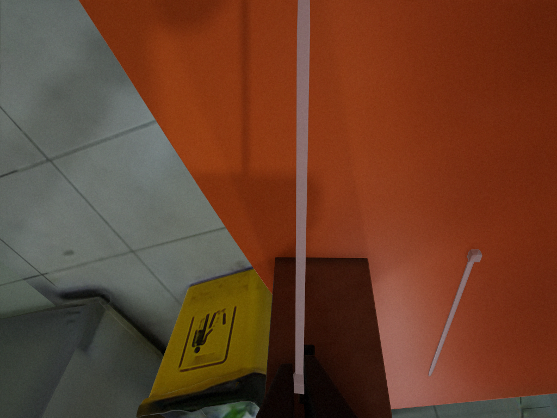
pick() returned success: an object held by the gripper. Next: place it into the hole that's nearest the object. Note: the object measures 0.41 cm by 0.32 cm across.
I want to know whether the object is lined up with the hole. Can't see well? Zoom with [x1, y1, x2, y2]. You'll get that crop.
[240, 278, 380, 418]
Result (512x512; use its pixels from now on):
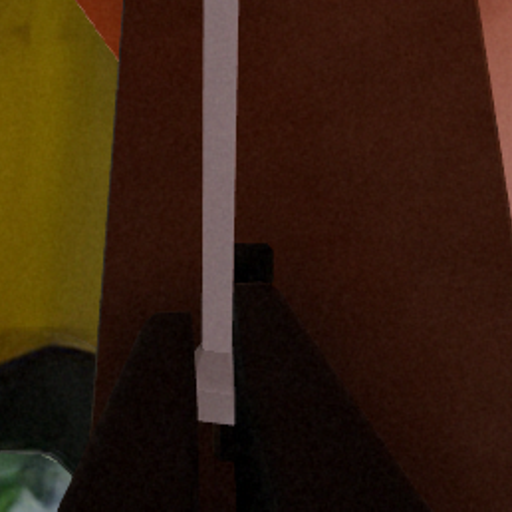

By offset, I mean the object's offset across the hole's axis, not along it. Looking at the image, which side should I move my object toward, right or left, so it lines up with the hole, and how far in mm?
Right, 2.3 mm

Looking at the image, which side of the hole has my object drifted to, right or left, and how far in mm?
Left, 2.3 mm

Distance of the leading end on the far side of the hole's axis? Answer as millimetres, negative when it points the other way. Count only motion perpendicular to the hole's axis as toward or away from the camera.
-3.0

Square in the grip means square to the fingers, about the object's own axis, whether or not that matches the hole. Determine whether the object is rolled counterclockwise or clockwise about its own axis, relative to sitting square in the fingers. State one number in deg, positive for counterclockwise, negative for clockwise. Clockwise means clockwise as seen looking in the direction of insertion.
-9

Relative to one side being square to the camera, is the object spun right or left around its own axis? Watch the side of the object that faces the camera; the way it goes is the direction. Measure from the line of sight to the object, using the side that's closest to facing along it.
left

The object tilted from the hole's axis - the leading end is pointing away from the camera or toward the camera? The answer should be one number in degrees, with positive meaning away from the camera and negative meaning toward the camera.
-12

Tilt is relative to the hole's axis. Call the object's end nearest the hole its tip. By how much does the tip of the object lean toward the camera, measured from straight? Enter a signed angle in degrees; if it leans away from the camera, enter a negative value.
12°

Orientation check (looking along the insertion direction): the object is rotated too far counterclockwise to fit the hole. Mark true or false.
False

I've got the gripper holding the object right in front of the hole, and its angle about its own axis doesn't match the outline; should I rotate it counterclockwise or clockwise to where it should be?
Rotate it 6° counterclockwise.

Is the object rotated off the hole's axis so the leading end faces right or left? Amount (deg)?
left, 1°

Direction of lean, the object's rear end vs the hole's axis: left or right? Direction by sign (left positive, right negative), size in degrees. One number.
-1

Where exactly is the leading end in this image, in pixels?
[214, 408]

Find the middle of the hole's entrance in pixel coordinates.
[244, 435]

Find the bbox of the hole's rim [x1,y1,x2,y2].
[212, 408, 276, 463]

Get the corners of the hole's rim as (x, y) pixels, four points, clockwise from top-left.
[213, 408], [275, 410], [276, 463], [212, 460]

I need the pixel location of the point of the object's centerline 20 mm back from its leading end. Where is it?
[217, 213]

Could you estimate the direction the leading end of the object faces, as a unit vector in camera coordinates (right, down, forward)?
[0.02, 0.87, 0.49]

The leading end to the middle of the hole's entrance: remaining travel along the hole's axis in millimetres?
11.3 mm

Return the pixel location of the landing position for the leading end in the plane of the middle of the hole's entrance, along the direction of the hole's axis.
[216, 474]

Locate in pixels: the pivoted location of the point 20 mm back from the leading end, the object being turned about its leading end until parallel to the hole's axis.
[211, 267]

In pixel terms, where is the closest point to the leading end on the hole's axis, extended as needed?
[245, 368]
